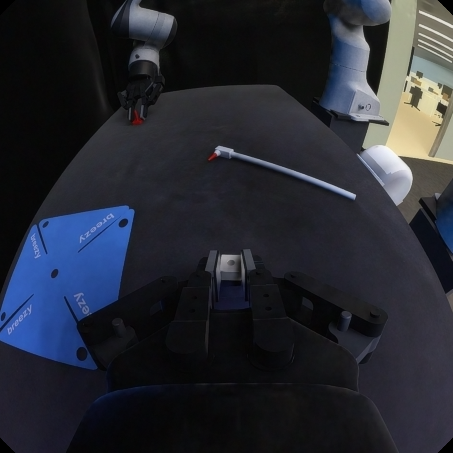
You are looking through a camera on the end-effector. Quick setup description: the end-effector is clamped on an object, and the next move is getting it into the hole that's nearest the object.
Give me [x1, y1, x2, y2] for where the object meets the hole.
[180, 220, 280, 320]
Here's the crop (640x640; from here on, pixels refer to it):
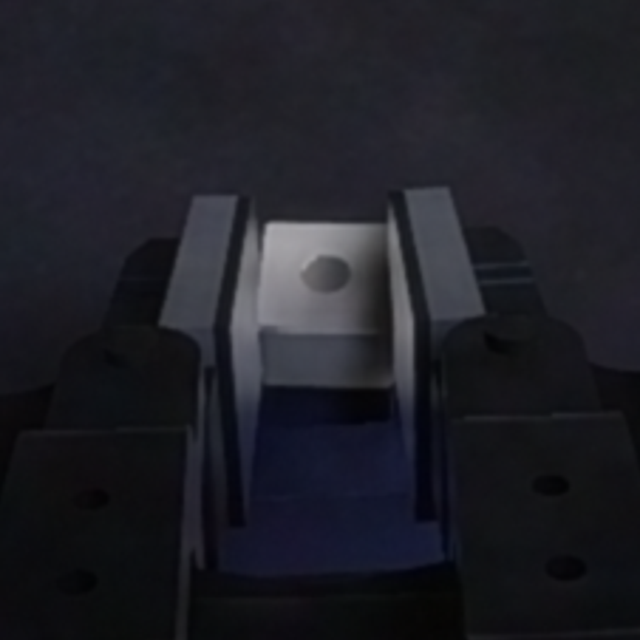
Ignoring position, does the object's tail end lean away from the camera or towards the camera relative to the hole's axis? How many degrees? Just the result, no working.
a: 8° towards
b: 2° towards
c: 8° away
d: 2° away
c
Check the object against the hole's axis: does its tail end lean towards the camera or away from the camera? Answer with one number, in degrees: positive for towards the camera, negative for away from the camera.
-8
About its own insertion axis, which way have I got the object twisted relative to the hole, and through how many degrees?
Clockwise, through 6 degrees.
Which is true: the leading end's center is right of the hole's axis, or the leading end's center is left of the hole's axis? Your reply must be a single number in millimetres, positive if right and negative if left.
2
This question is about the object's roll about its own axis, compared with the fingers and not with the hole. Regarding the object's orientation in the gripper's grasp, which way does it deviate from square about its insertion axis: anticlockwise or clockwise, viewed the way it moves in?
Clockwise
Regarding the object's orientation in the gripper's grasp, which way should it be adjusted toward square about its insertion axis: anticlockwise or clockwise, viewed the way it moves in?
Anticlockwise
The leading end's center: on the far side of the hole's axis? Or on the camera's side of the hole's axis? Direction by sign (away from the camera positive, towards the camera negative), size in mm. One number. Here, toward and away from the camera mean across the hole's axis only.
3
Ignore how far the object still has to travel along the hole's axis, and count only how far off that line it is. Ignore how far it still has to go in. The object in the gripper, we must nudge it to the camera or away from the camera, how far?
To the camera, 3 mm.
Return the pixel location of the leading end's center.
(330, 333)
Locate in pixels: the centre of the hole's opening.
(319, 362)
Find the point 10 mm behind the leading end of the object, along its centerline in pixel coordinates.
(326, 284)
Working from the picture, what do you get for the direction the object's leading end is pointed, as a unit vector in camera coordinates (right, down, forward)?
[0.06, 0.75, 0.66]
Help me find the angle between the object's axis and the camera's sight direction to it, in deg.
36
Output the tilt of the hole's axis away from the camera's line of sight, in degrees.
27
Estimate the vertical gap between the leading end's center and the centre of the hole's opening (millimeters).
2
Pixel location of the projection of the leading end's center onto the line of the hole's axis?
(319, 353)
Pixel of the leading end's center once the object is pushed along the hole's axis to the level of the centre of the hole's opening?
(330, 342)
